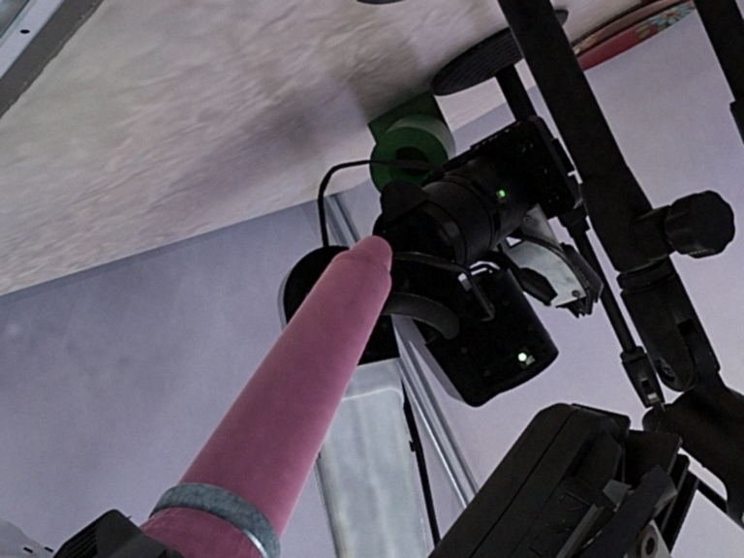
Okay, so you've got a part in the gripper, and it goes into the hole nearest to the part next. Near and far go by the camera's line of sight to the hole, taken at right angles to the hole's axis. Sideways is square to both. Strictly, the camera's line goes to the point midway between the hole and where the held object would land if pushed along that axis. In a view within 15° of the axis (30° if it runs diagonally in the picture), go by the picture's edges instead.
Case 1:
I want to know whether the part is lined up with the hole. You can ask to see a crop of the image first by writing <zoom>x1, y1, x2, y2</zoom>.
<zoom>140, 70, 540, 470</zoom>
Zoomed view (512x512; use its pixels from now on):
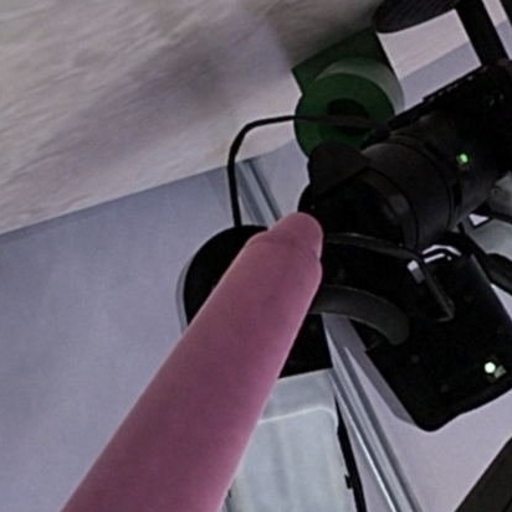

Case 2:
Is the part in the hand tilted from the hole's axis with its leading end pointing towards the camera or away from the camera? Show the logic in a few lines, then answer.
If it were straight, the part would be seen about 23° from end-on
It's seen about 33° from end-on
Its back end leans 33 - 23 = 10° away from the camera, so its leading end points towards the camera
Answer: Towards

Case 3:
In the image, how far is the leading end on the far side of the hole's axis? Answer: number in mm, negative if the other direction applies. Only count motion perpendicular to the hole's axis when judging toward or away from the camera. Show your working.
Leading end at [301, 230], hole at [344, 125]
Gap along the axis ≈ 210.2 mm
Pushed straight in, it lands at [369, 109]
Its miss has a component of 26.9 px towards the camera
Scale that way ≈ 1.63 px/mm
Offset = 26.9 / 1.63 = 16.5 mm
Answer: -16.5

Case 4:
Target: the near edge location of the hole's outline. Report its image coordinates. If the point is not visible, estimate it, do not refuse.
[358, 102]

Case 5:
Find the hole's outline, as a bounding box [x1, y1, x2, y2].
[317, 98, 371, 151]

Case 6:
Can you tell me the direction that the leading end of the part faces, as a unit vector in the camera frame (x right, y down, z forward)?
[0.27, -0.52, 0.82]

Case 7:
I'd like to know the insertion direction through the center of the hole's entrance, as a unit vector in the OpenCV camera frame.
[0.20, -0.38, 0.90]

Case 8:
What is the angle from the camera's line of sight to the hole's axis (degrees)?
16 deg

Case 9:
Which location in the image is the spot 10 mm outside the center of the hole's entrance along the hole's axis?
[341, 129]

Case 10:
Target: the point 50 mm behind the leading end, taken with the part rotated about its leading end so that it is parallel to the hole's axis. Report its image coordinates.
[271, 284]

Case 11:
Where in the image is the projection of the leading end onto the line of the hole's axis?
[262, 253]
